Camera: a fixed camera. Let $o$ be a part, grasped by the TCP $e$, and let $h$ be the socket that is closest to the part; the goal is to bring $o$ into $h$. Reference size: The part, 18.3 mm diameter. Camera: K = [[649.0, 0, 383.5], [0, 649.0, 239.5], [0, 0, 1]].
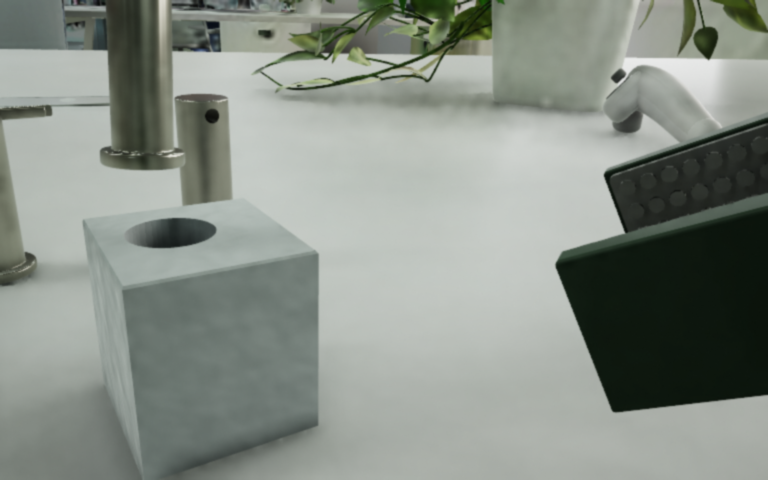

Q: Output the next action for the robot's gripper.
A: Tilt the part's back end 3.5° left and 5.0° toward the camera, pivoting on its leading end. Shift the part 5 mm right and 1 mm away from the camera. Then slide it straight in.
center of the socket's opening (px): (171, 232)
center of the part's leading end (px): (143, 164)
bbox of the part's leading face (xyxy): [100, 158, 185, 171]
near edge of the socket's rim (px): (173, 247)
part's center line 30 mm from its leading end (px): (139, 27)
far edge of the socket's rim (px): (169, 218)
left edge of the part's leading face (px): (100, 163)
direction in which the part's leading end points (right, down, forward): [-0.07, 0.97, 0.25]
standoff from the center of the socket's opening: 17 mm
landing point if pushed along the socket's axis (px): (150, 235)
